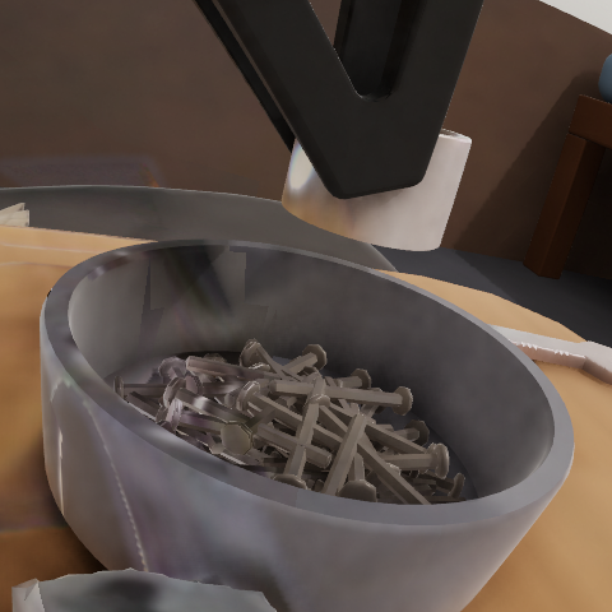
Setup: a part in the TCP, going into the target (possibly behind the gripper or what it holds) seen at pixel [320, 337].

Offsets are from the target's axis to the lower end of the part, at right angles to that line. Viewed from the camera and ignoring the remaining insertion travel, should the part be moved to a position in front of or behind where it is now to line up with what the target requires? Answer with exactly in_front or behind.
in_front

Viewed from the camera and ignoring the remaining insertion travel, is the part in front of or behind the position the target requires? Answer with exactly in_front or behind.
behind

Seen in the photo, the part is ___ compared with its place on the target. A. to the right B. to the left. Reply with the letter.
A

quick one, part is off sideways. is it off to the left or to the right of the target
to the right

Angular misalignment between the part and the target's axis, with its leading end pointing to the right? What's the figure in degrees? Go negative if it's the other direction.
1

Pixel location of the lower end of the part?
(361, 220)

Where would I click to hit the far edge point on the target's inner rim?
(342, 264)

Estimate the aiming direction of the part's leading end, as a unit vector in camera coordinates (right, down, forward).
[-0.20, 0.88, 0.43]

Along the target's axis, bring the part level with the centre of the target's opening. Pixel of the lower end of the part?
(345, 274)

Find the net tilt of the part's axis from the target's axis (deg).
1
